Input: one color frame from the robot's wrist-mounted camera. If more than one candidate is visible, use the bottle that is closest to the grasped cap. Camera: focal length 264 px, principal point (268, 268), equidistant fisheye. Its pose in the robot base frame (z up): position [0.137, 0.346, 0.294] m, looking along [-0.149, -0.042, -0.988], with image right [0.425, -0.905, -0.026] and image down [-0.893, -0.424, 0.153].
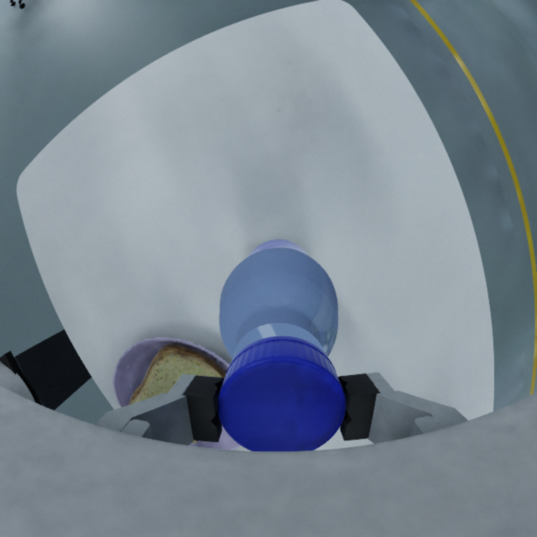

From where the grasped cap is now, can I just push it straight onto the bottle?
Not yet. Swing the grasped cap's rear end 5 degrees to the far side, pivoting on its leading end. Move the grasped cap 7 mm to the near side. Then guide it straight on.
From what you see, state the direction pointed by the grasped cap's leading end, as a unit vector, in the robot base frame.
[-0.08, -0.05, -1.00]
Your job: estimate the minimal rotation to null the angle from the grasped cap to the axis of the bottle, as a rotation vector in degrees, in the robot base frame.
[3, -4, 0]
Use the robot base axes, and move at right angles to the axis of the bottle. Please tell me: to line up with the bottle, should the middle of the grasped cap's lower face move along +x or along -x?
+x
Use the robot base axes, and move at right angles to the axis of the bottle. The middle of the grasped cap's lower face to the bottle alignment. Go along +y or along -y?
+y
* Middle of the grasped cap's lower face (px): (281, 387)
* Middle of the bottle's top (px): (280, 365)
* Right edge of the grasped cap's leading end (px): (336, 383)
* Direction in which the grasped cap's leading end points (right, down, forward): [0.04, -0.06, 1.00]
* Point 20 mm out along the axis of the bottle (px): (281, 397)
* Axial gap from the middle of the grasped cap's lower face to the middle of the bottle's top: 4 mm
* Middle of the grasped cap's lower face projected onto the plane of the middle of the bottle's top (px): (280, 380)
